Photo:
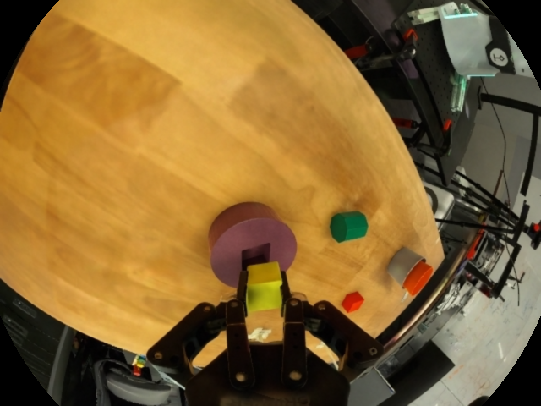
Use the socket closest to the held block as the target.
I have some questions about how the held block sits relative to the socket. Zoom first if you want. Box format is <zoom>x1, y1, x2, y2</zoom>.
<zoom>220, 210, 320, 310</zoom>
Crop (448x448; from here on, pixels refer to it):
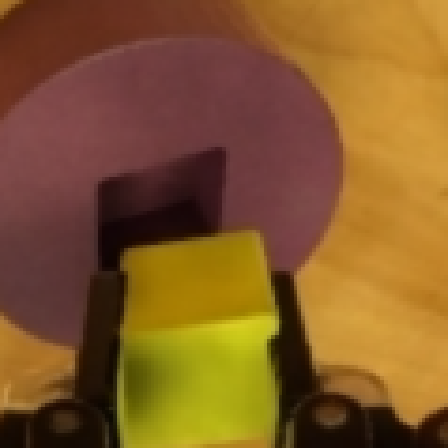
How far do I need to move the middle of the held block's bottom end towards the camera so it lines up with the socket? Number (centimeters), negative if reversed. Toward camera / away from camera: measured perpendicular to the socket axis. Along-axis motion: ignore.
+0.44
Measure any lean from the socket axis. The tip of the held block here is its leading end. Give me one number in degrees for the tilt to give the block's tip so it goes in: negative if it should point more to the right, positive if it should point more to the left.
+10°
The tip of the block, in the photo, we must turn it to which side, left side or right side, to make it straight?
left
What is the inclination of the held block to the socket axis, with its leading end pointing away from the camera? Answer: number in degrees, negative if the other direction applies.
+19
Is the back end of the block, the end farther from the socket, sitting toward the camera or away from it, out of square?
Toward the camera
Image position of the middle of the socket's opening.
[161, 216]
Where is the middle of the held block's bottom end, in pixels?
[190, 296]
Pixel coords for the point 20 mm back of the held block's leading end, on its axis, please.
[193, 346]
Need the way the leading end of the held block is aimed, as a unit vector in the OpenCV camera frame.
[-0.06, -0.16, 0.99]
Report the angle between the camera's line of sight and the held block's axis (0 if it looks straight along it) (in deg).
30
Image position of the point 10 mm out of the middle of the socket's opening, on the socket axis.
[173, 243]
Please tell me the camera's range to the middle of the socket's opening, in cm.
20.8 cm
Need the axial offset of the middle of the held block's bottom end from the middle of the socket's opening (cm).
2.27
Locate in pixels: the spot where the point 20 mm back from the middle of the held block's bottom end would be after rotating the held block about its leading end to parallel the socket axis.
[220, 362]
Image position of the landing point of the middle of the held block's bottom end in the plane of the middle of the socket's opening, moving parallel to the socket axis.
[161, 231]
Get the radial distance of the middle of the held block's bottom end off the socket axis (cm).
0.46
